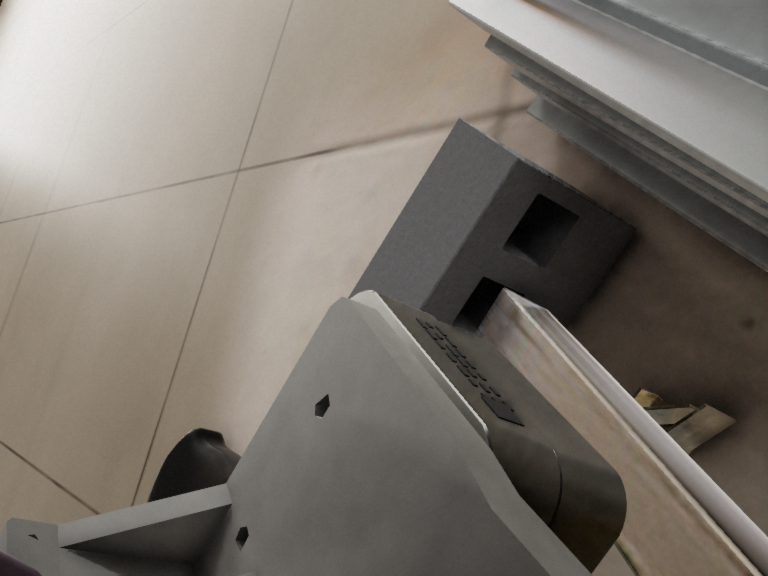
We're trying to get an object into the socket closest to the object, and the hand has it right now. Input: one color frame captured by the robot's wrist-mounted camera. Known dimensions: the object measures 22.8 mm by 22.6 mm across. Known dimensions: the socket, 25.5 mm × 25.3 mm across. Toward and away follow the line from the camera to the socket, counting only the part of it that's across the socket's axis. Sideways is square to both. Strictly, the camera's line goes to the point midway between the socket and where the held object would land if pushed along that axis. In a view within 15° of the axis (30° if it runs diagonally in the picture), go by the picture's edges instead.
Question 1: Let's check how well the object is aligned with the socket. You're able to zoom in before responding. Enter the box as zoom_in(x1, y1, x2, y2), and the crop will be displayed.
zoom_in(360, 210, 630, 480)
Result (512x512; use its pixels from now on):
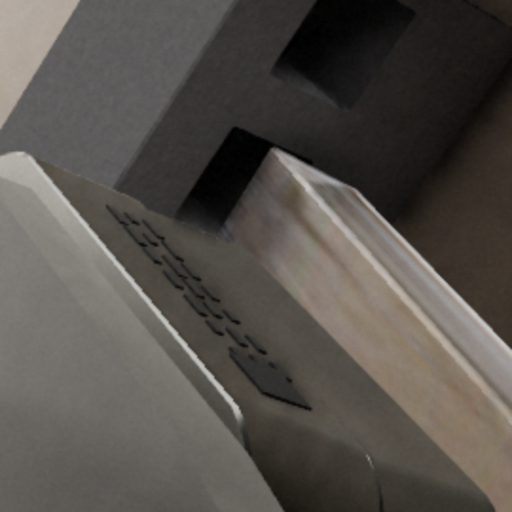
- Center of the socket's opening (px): (242, 193)
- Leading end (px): (288, 214)
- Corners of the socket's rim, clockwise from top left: (233, 125), (314, 162), (249, 257), (167, 225)
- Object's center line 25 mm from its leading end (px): (325, 260)
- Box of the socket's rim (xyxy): [167, 125, 314, 257]
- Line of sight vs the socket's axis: 45°
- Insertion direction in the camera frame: [-0.40, -0.48, 0.78]
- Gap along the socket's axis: 7.5 mm
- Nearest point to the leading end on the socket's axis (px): (260, 211)
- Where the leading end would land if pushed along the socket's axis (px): (269, 196)

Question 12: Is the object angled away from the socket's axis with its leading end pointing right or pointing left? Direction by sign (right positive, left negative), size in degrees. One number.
3

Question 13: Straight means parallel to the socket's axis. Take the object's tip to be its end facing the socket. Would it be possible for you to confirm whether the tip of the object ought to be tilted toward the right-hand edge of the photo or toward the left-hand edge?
It ought to be tilted toward the left-hand edge.

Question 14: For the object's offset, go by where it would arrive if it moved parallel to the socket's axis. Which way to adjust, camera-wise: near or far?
Near.

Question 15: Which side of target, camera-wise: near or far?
Far.

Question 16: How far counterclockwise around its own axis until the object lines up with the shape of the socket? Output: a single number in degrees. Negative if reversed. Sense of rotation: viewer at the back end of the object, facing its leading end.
-1

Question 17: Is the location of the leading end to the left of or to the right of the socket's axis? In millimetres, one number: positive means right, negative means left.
3.8

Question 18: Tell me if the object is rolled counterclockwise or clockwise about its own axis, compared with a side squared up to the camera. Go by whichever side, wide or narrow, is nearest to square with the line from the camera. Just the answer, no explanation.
Counterclockwise

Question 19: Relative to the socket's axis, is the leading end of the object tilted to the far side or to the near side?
Far side

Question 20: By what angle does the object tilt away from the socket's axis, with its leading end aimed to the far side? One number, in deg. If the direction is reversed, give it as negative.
19
